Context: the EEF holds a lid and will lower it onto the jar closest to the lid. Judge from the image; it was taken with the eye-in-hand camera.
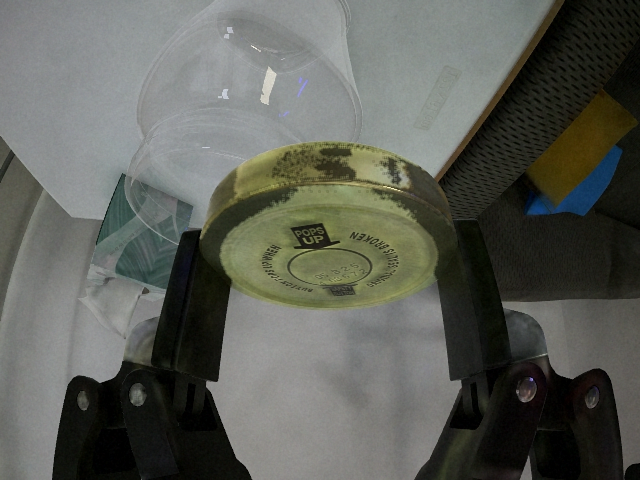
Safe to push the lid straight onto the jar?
Not yet. Tilt the lid's rear end 6.2° farther from the camera, pivoting on its leading end. Shift the lid 31.3 mm left and 6.9 mm farther from the camera. Then guide it straight on.

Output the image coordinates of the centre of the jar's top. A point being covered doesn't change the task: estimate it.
(219, 220)

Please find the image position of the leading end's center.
(328, 235)

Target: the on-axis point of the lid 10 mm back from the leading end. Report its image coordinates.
(328, 268)

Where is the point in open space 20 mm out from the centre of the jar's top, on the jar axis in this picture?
(207, 285)

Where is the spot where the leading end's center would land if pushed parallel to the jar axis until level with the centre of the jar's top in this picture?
(328, 221)

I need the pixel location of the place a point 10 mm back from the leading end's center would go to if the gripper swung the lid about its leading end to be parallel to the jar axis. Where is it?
(328, 270)
